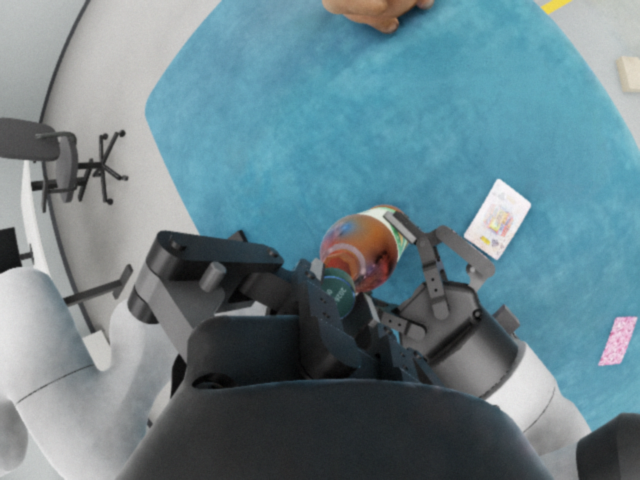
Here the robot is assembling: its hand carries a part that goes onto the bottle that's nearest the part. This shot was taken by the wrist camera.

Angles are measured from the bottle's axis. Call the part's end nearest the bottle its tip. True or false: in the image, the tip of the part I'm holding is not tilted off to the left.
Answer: False

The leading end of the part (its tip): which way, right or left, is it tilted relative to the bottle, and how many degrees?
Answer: Left, 18.2°

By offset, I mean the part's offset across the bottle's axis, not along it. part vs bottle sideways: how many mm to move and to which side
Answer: 2.1 mm, left

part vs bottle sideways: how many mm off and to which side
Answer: 2.1 mm, right

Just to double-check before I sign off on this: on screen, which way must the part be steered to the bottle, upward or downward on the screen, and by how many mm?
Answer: Upward, 6.7 mm
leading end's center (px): [331, 289]
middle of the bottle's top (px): [336, 271]
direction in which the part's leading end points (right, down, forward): [0.08, -0.18, 0.98]
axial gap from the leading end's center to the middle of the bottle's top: 14.9 mm
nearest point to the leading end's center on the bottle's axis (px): [328, 278]
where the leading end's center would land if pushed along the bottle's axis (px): [339, 282]
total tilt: 18.2°
